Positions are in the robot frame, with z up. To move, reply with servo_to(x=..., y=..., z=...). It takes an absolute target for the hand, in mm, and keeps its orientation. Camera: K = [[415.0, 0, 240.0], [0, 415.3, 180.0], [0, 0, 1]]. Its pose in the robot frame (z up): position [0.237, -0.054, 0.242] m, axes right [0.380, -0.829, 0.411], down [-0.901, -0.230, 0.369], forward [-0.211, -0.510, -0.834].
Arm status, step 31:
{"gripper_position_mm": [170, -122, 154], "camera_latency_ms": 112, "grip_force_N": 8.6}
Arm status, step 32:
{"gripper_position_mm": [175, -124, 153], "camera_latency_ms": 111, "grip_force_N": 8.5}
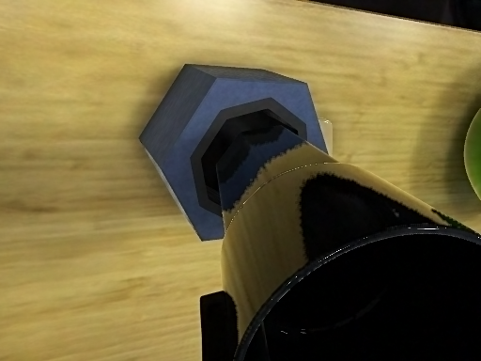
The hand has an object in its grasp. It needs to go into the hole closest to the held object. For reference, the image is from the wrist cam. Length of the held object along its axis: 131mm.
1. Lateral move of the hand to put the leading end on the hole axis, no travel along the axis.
servo_to(x=175, y=-124, z=153)
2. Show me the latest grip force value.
8.5 N
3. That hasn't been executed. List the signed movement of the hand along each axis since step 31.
[5, -2, -1]
